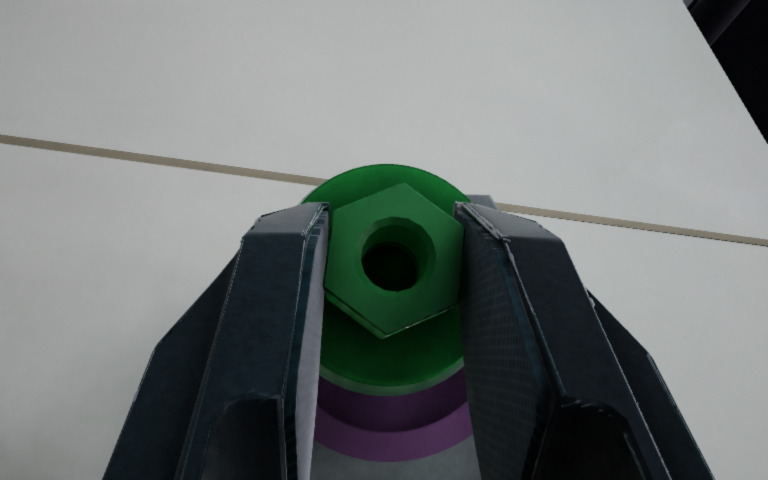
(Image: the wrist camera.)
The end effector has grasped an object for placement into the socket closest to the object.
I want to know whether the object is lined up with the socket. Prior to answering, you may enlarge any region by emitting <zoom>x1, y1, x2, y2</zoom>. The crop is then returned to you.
<zoom>90, 10, 500, 420</zoom>
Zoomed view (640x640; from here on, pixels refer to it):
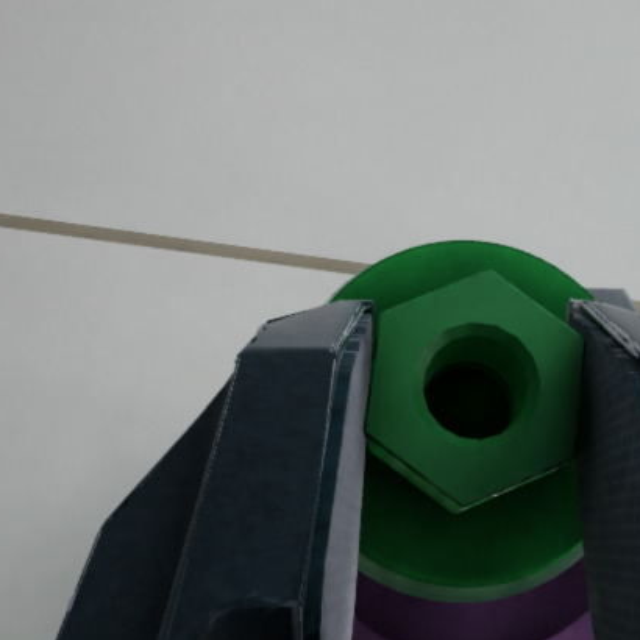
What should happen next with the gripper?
Swing the object's tail end 5° left and 22° away from the camera, pivoting on its leading end. Shift the object 2 mm left and 2 mm towards the camera. Then guide it straight in.
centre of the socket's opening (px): (470, 489)
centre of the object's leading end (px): (462, 416)
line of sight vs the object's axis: 9°
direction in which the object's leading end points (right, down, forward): [-0.06, 0.19, 0.98]
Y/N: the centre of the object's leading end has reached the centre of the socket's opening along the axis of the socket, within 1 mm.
no
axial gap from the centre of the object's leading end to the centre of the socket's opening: 17 mm
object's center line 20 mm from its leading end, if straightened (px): (433, 326)
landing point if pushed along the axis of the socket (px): (479, 473)
